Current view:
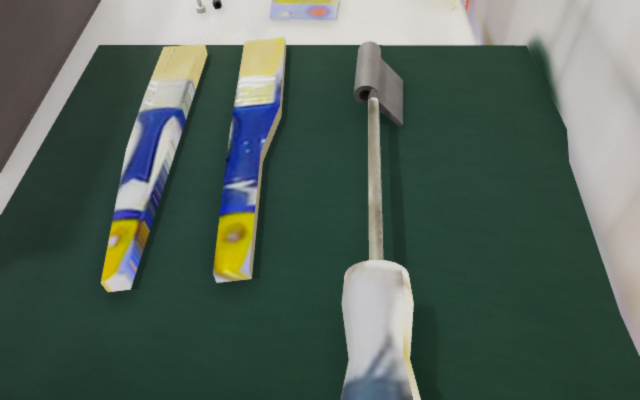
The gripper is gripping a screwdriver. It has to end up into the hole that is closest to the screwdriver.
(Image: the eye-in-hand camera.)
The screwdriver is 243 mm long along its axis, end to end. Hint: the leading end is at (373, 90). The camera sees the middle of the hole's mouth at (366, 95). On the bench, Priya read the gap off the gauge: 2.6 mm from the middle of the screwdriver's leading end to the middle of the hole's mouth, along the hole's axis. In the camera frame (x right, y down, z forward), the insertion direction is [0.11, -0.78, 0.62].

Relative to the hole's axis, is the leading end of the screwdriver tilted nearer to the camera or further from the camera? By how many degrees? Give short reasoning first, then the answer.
If it were straight, the screwdriver would be seen about 38° from end-on
It's seen about 38° from end-on
Its back end leans 38 - 38 = 0°
Answer: 0 degrees
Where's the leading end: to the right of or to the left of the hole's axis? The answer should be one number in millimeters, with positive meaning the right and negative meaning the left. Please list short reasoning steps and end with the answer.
Leading end at (373, 90), hole at (366, 95)
Gap along the axis ≈ 2.6 mm
Pushed straight in, it lands at (373, 87)
Its miss has a component of 6.7 px to the right
Scale that way ≈ 1.76 px/mm
Offset = 6.7 / 1.76 = 3.8 mm
Answer: 3.8
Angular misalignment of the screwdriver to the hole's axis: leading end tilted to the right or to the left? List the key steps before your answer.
Leading end at (373, 90)
50 mm back along its center line: (375, 153)
If it were straight, that would be at (368, 153)
The difference has a component of 6.6 px to the right
At about 2.02 px/mm, that's 6.6 / 2.02 = 3.3 mm
Its back end leans asin(3.3 / 50) = 4° that way, so its leading end points to the left
Answer: left
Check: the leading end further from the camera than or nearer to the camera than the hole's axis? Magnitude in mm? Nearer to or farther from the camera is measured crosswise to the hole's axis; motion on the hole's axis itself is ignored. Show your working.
Leading end at (373, 90), hole at (366, 95)
Gap along the axis ≈ 2.6 mm
Pushed straight in, it lands at (373, 87)
Its miss has a component of 8.6 px nearer to the camera
Scale that way ≈ 1.41 px/mm
Offset = 8.6 / 1.41 = 6.1 mm
Answer: 6.1 mm nearer
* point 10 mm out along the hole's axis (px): (365, 106)
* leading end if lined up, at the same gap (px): (365, 98)
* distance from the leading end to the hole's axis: 7.2 mm
